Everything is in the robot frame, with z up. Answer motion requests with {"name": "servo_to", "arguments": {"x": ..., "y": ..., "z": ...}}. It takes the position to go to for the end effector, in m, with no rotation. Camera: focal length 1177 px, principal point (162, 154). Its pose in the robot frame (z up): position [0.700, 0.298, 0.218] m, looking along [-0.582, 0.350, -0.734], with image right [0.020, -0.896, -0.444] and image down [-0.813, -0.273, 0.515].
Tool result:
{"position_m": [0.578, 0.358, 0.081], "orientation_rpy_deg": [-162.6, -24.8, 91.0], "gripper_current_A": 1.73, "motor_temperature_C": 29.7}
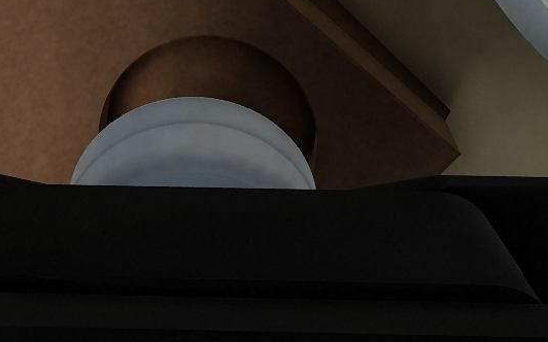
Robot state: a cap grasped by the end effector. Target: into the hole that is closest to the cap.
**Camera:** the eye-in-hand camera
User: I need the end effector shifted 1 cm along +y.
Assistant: {"name": "servo_to", "arguments": {"x": 0.578, "y": 0.368, "z": 0.081}}

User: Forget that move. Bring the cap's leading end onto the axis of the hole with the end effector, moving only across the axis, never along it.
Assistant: {"name": "servo_to", "arguments": {"x": 0.578, "y": 0.358, "z": 0.081}}
